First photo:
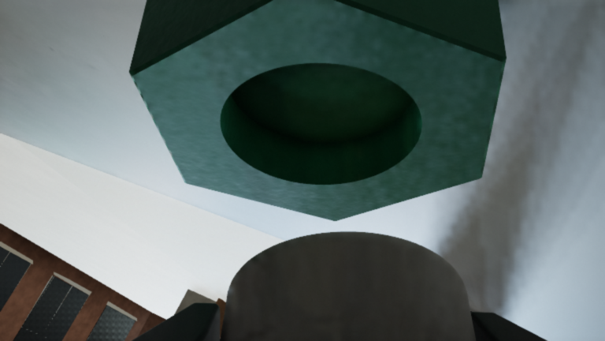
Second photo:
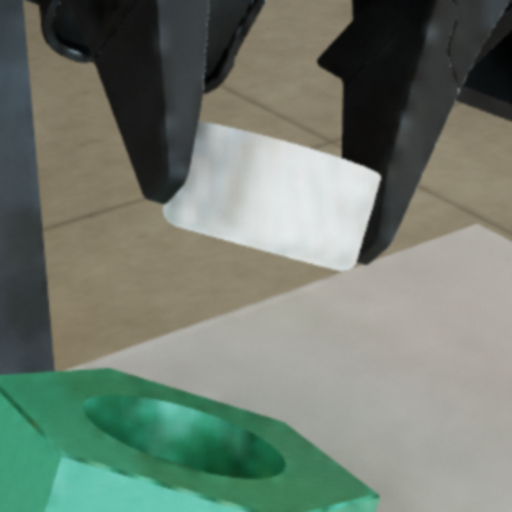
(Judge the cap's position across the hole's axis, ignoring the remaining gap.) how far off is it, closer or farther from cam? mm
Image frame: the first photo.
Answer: closer, 7 mm

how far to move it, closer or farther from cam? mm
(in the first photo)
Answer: farther, 7 mm

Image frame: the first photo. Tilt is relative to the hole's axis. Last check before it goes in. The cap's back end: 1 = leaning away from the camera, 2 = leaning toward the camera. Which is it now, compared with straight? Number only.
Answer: 2

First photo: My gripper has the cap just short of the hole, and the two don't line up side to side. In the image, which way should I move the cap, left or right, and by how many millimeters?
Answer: Left, 5 mm

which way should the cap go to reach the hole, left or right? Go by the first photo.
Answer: left

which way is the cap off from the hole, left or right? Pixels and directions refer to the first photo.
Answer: right
